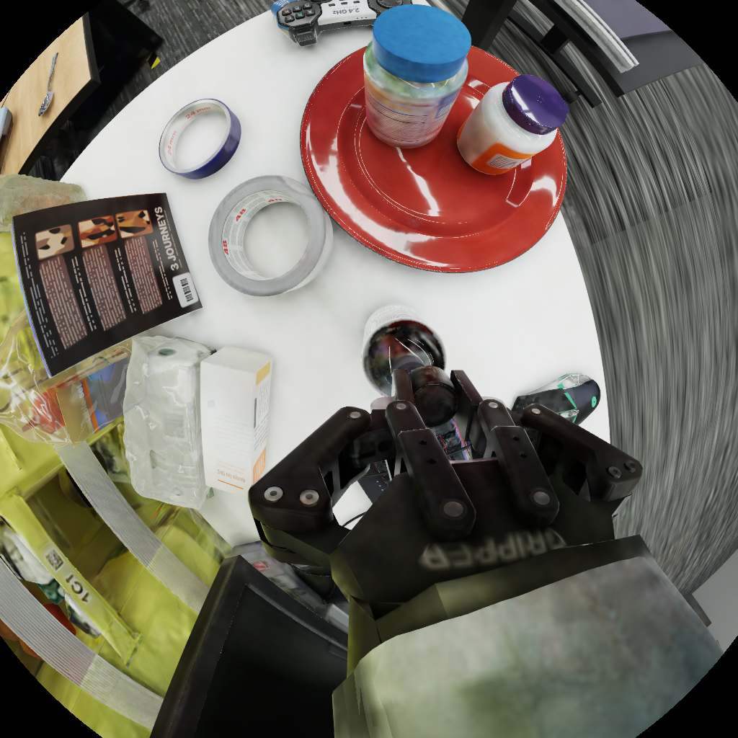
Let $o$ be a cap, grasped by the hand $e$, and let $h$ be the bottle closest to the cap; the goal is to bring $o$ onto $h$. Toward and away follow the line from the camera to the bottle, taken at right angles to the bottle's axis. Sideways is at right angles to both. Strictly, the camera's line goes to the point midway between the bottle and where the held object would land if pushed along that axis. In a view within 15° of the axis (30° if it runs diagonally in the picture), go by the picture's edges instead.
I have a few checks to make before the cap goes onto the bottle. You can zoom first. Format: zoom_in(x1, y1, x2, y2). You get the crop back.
zoom_in(370, 330, 480, 440)
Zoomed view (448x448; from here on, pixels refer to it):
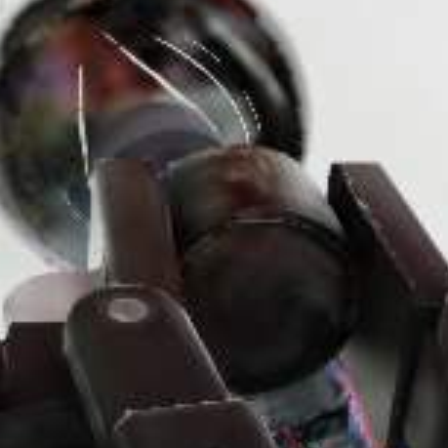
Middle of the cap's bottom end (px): (230, 233)
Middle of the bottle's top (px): (172, 205)
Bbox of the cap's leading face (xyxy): [131, 143, 328, 318]
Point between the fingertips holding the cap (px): (231, 221)
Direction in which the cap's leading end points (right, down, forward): [-0.01, -0.41, 0.91]
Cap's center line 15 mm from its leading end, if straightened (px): (251, 278)
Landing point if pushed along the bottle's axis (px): (220, 211)

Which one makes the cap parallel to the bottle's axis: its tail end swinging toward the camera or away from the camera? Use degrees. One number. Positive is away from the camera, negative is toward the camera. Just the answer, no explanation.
-6

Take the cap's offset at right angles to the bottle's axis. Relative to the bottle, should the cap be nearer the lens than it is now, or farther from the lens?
Nearer

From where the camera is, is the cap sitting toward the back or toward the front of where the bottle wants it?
back

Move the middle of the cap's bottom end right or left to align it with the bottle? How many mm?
5.9 mm left
